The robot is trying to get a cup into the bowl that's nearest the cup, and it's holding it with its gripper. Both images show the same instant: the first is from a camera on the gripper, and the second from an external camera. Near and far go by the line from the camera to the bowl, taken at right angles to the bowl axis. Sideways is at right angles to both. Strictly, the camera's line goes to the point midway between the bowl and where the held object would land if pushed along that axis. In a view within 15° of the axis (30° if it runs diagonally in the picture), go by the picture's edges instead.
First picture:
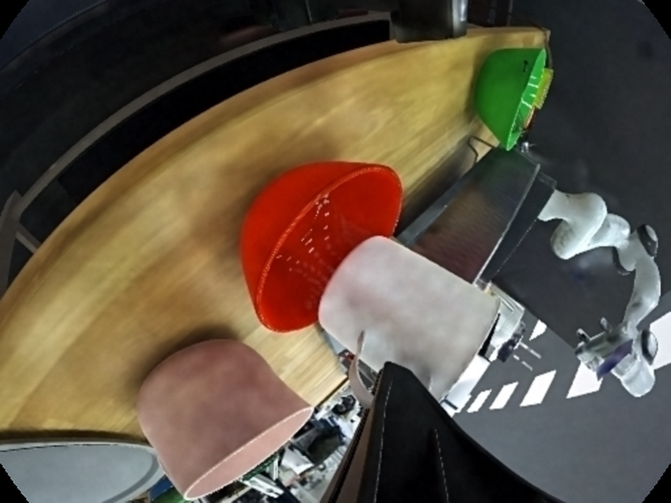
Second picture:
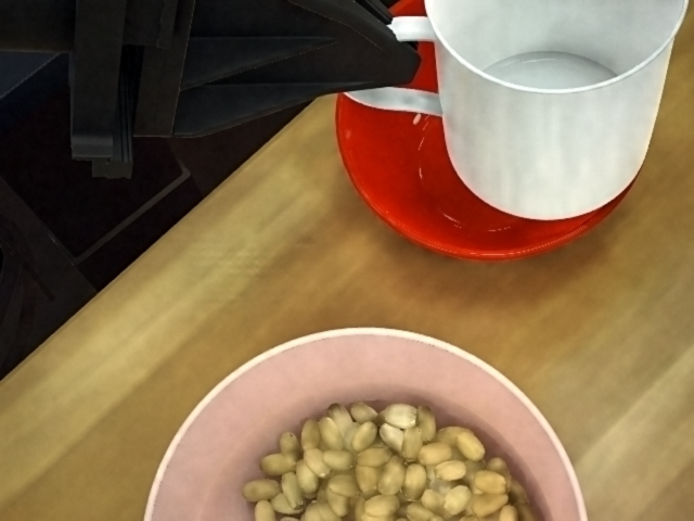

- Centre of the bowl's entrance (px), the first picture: (339,258)
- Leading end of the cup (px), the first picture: (353,282)
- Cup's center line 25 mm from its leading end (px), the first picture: (386,304)
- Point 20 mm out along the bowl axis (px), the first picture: (366,279)
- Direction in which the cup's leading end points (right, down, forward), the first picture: [-0.74, -0.47, 0.48]
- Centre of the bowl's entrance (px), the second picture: (490,109)
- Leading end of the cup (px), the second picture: (545,136)
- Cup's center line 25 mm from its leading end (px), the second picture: (548,94)
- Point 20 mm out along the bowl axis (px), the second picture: (490,81)
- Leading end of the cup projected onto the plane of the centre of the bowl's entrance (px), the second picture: (544,146)
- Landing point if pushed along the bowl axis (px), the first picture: (345,275)
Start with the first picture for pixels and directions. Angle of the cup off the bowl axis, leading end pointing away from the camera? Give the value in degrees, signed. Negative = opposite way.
3
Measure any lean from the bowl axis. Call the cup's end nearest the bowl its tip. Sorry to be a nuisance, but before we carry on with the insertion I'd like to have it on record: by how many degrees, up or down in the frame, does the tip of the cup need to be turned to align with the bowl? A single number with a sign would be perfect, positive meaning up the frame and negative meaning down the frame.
+5°
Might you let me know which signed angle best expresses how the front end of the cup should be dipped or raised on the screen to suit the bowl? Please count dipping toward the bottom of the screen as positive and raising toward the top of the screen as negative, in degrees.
-5°
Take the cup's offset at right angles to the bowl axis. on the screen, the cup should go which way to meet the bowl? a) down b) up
b
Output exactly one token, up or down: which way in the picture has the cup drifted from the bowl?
down
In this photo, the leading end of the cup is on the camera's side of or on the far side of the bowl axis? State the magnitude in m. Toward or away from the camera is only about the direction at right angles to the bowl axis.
0.0227 m to the far side
